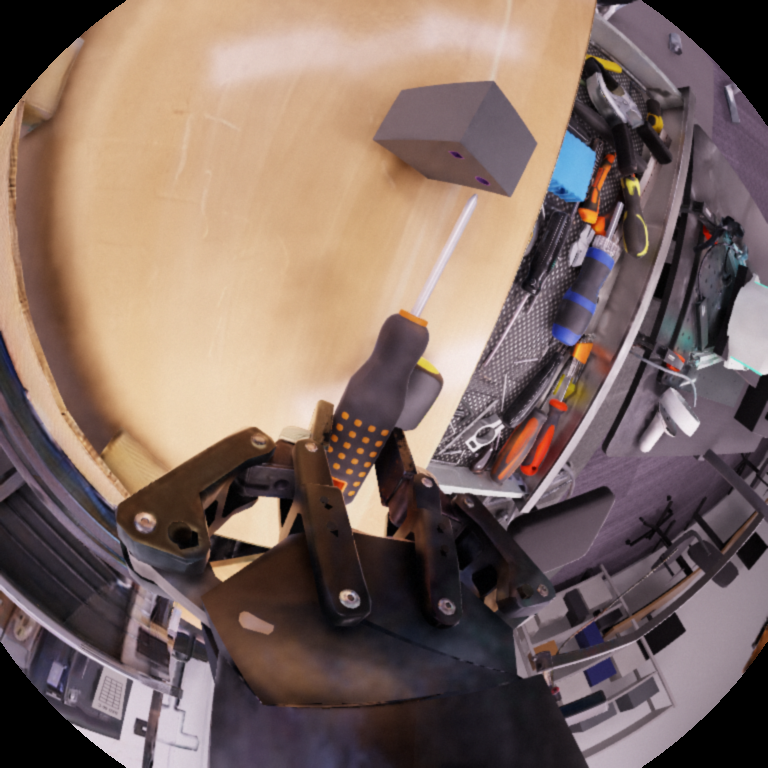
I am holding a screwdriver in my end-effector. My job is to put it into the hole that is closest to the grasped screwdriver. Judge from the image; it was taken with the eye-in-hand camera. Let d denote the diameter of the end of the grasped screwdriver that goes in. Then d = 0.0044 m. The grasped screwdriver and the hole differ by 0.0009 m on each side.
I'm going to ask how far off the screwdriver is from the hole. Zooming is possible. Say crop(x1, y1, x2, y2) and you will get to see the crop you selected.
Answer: crop(430, 140, 530, 240)
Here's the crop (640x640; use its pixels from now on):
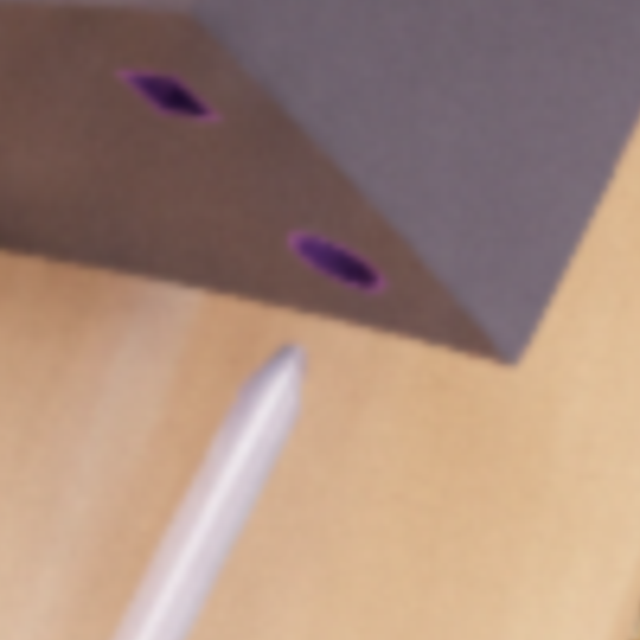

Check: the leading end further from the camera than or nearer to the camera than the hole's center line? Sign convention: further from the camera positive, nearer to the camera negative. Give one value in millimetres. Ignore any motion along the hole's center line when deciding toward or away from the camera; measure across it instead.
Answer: 1.7

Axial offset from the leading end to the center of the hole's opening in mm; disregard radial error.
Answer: 6.7 mm

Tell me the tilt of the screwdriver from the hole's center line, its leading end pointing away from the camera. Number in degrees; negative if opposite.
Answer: 5

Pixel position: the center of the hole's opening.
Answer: (336, 262)

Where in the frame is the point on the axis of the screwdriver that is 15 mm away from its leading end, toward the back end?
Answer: (206, 525)

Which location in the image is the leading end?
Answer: (296, 348)

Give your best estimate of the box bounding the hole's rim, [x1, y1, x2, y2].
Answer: [295, 237, 378, 286]

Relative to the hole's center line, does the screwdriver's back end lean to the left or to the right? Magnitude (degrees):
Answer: 0°

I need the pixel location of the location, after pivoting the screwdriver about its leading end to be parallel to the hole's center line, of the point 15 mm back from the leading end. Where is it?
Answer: (203, 528)

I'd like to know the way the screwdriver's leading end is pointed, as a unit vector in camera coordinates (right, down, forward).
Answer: [0.43, -0.85, -0.29]

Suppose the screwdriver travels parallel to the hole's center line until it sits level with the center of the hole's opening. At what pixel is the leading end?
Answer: (336, 270)
